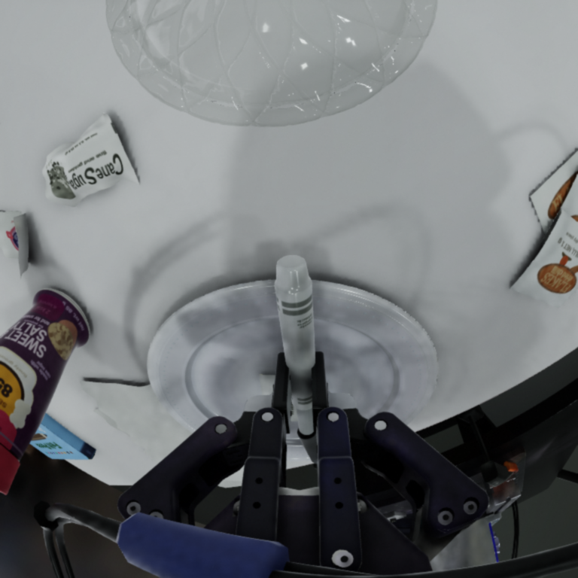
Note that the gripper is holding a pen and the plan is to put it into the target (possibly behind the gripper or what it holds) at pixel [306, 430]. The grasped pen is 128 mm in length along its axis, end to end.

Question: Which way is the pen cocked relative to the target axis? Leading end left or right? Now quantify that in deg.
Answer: 8 degrees left
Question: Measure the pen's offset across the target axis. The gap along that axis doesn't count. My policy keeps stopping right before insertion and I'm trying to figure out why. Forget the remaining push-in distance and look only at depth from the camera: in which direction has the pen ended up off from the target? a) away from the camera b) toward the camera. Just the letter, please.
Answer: b
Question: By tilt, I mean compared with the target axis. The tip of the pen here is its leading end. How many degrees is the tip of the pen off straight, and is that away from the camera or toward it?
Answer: 8°, away from the camera
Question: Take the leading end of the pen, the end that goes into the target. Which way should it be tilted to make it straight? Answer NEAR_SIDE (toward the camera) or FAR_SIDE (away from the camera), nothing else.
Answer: NEAR_SIDE
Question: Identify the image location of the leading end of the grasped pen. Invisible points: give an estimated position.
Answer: (306, 427)
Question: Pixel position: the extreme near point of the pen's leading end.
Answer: (309, 434)
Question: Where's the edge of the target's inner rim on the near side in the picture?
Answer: (310, 438)
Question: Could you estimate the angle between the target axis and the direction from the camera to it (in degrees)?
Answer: 33
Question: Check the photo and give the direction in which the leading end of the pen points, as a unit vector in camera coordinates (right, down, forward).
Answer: [0.09, 0.80, 0.59]
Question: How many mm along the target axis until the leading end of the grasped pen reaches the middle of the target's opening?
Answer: 14 mm
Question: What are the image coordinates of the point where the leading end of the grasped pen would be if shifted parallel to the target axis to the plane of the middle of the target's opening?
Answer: (311, 437)
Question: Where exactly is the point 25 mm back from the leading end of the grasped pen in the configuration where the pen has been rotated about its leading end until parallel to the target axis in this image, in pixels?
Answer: (298, 407)
